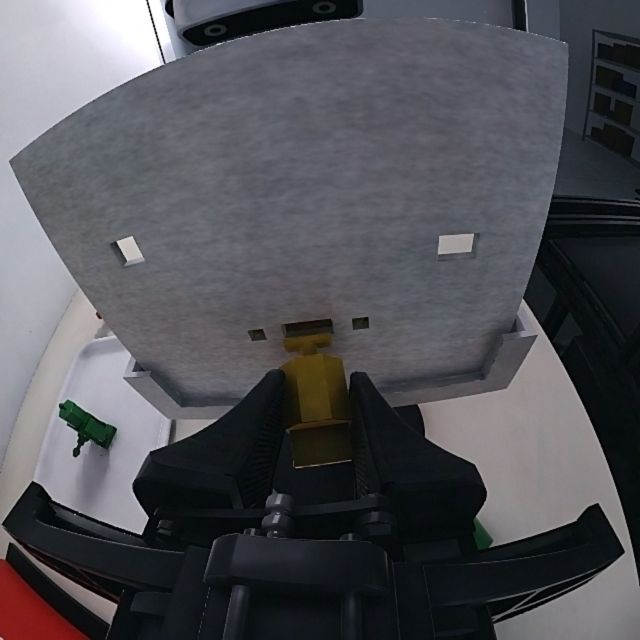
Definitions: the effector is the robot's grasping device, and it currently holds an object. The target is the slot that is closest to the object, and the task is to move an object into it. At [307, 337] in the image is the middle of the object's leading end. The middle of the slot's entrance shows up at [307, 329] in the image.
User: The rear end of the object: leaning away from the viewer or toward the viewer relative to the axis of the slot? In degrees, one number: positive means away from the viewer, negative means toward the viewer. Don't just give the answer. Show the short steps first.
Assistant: If it were straight, the object would be seen about 49° from end-on
It's seen about 63° from end-on
Its rear end leans 63 - 49 = 14° away from the viewer, so its leading end points toward the viewer
=> 14
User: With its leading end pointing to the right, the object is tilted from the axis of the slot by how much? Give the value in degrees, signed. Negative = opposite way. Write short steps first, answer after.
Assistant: Leading end at [307, 337]
50 mm back along its center line: [323, 457]
If it were straight, that would be at [305, 450]
The difference has a component of 18.9 px to the right
At about 2.87 px/mm, that's 18.9 / 2.87 = 6.6 mm
Its rear end leans asin(6.6 / 50) = 8° that way, so its leading end points to the left
=> -8
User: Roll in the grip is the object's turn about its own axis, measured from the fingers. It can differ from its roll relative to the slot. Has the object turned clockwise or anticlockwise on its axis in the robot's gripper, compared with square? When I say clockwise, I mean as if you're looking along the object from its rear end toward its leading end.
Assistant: Anticlockwise
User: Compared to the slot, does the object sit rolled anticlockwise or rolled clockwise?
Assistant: Clockwise
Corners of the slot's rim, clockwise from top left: [281, 325], [331, 319], [333, 333], [285, 338]
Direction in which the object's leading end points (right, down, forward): [-0.13, -0.85, 0.51]
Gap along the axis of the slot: 4.7 mm
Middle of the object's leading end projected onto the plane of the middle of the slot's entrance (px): [307, 329]
